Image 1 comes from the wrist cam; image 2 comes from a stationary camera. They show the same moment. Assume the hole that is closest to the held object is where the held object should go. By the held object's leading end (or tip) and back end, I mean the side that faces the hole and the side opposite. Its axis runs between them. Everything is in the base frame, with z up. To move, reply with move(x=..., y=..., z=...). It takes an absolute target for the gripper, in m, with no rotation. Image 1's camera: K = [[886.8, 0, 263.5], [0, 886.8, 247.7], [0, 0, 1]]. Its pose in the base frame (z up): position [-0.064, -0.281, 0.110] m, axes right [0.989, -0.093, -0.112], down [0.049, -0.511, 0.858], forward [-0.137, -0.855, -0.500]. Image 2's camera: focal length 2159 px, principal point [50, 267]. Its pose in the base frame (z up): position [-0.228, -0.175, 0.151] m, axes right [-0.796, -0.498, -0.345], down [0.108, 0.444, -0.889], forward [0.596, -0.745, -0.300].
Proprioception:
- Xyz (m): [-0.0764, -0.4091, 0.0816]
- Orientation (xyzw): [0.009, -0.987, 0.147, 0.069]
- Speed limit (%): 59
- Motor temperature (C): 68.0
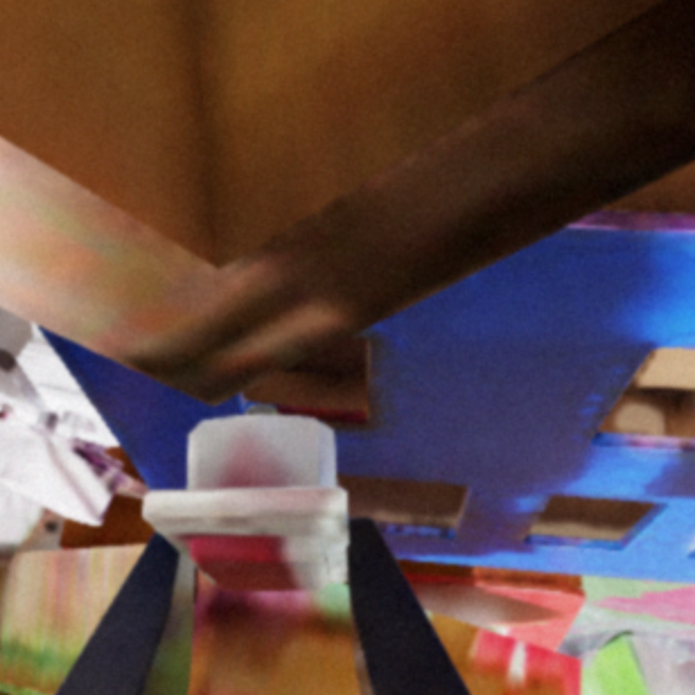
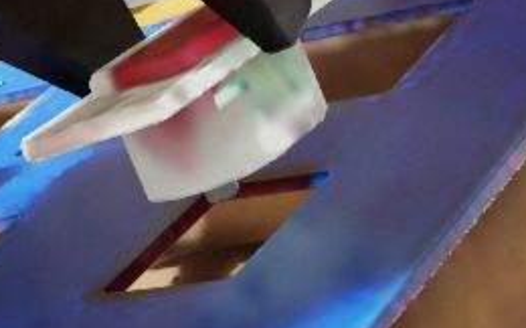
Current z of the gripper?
0.0816

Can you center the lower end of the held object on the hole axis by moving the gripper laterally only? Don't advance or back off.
move(x=-0.0716, y=-0.4053, z=0.0816)
